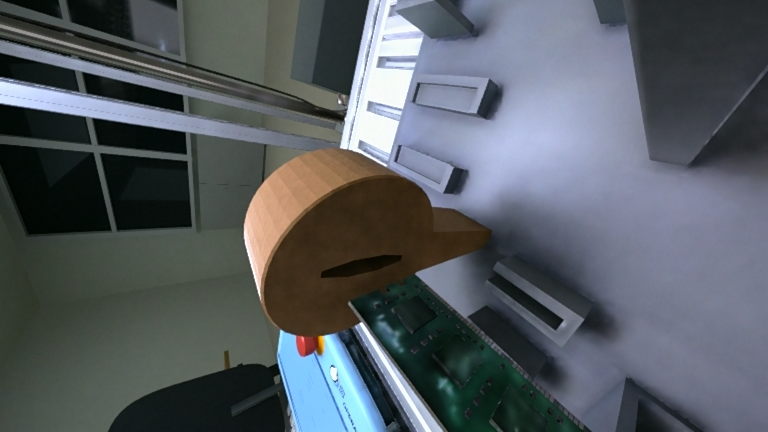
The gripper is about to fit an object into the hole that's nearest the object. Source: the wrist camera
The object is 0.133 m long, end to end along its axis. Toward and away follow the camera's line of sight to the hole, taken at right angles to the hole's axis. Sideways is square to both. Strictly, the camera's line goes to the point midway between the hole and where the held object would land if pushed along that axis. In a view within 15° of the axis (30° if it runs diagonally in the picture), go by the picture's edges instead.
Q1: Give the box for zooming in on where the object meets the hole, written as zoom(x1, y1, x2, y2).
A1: zoom(310, 100, 640, 430)
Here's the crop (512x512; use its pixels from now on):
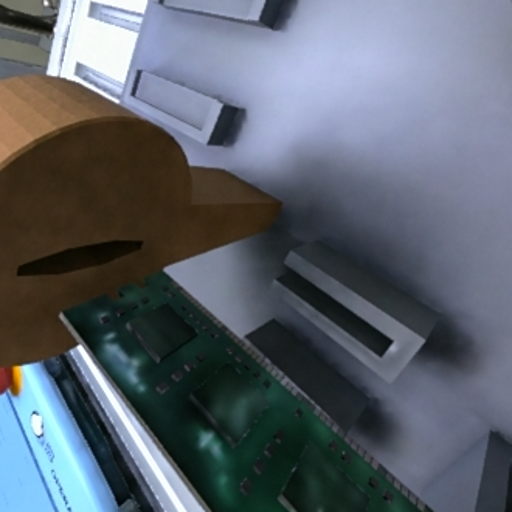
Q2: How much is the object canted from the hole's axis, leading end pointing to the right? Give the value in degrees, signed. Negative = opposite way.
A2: -3
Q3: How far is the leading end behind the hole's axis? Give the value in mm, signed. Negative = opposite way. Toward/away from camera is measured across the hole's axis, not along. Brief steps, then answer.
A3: Leading end at (118,289), hole at (88,256)
Gap along the axis ≈ 9.1 mm
Pushed straight in, it lands at (95,262)
Its miss has a component of 8.9 px away from the viewer
Scale that way ≈ 2.68 px/mm
Offset = 8.9 / 2.68 = 3.3 mm
Answer: 3.3
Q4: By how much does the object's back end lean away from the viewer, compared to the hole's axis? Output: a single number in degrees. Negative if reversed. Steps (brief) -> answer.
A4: If it were straight, the object would be seen about 60° from end-on
It's seen about 65° from end-on
Its back end leans 65 - 60 = 5° away from the viewer, so its leading end points toward the viewer
Answer: 5
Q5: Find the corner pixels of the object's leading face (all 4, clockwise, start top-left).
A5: (60,311), (162,269), (161,273), (59,316)
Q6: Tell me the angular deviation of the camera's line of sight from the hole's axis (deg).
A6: 53
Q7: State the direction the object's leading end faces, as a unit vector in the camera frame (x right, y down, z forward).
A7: [-0.63, -0.48, 0.61]
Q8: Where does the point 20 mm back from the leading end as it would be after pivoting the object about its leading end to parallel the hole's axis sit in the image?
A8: (186,370)
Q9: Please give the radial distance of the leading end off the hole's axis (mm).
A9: 3.3
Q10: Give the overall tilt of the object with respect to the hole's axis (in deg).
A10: 5
